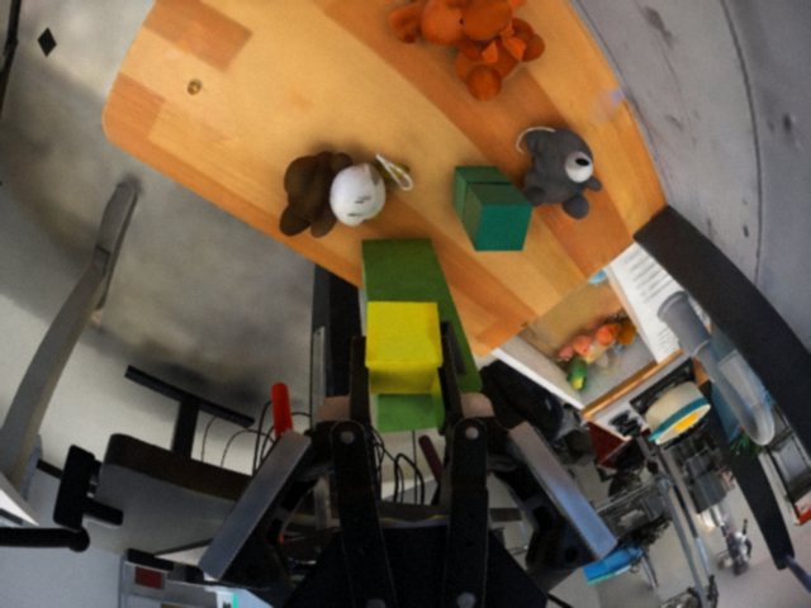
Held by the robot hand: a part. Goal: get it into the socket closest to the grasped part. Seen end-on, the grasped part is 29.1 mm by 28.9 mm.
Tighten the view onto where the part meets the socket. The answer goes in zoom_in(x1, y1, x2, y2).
zoom_in(290, 270, 540, 520)
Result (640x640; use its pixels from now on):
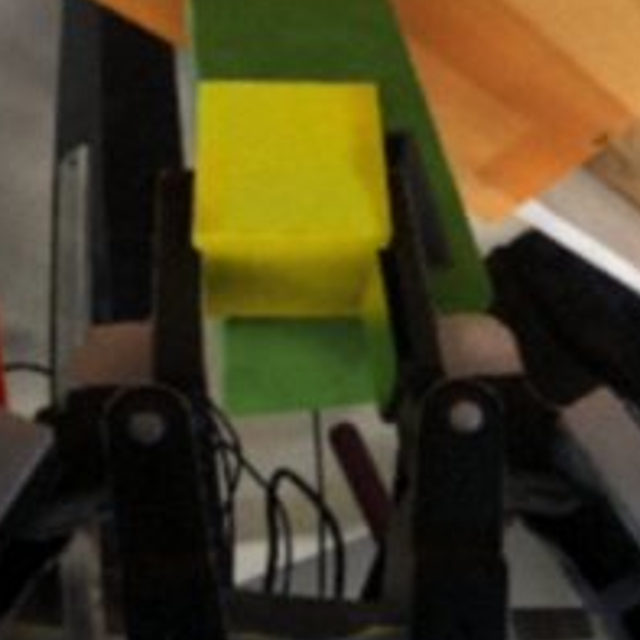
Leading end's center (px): (281, 244)
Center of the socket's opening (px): (341, 201)
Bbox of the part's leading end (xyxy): [198, 176, 367, 316]
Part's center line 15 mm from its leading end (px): (285, 201)
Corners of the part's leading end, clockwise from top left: (202, 176), (356, 177), (367, 316), (198, 316)
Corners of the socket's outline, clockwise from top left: (244, 144), (406, 134), (447, 263), (265, 280)
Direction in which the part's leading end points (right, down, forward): [-0.06, 0.62, 0.78]
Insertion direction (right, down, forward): [-0.06, 0.73, 0.68]
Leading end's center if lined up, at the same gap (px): (344, 186)
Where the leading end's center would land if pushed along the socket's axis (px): (280, 258)
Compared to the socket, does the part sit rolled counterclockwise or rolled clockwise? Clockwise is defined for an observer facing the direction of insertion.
Clockwise
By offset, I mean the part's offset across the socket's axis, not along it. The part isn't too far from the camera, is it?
No, it isn't.
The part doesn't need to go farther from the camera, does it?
Yes, it does.
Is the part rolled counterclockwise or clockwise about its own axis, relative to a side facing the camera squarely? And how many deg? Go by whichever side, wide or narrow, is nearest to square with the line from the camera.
6° counterclockwise
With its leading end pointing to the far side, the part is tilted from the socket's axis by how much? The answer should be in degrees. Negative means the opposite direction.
9
